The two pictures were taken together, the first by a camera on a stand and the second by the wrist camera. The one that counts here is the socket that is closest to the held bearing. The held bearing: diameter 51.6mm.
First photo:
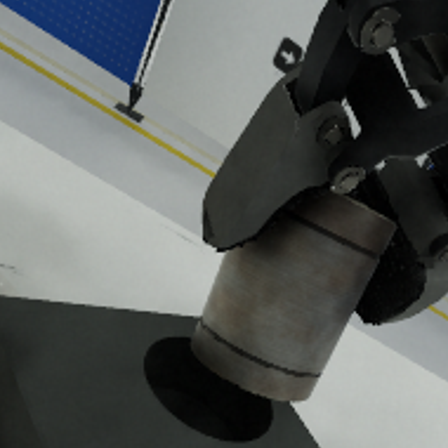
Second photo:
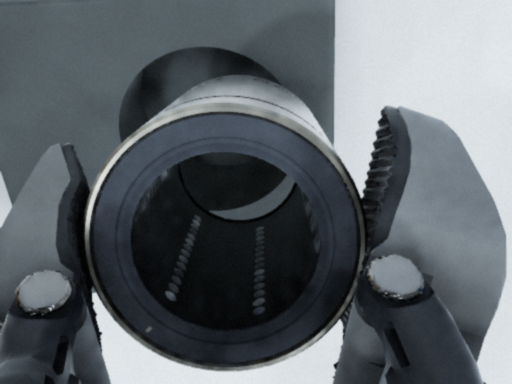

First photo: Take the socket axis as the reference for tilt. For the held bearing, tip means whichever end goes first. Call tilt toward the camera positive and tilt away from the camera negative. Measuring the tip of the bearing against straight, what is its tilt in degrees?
+13°
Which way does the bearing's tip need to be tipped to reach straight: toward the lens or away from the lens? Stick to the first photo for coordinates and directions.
Away from the lens, by 13°.
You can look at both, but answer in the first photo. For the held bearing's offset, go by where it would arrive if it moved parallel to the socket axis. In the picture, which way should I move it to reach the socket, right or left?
left
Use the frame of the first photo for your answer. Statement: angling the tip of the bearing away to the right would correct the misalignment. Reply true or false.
false
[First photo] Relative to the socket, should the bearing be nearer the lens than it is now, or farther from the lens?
Nearer
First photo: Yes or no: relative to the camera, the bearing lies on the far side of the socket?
Yes
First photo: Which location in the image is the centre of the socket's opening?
(212, 386)
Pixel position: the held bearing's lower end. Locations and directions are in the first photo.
(251, 368)
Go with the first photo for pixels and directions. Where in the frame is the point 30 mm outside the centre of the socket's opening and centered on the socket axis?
(249, 330)
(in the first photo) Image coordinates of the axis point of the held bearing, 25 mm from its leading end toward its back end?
(277, 310)
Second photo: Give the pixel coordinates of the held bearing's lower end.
(239, 163)
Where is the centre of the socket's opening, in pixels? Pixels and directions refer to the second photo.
(208, 135)
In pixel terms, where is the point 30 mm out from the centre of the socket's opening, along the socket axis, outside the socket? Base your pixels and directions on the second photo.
(194, 184)
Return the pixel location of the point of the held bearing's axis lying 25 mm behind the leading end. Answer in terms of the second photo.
(235, 184)
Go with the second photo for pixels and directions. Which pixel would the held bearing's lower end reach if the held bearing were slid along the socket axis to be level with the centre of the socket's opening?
(242, 142)
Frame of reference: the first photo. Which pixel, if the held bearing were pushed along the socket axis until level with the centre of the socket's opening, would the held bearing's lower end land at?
(235, 391)
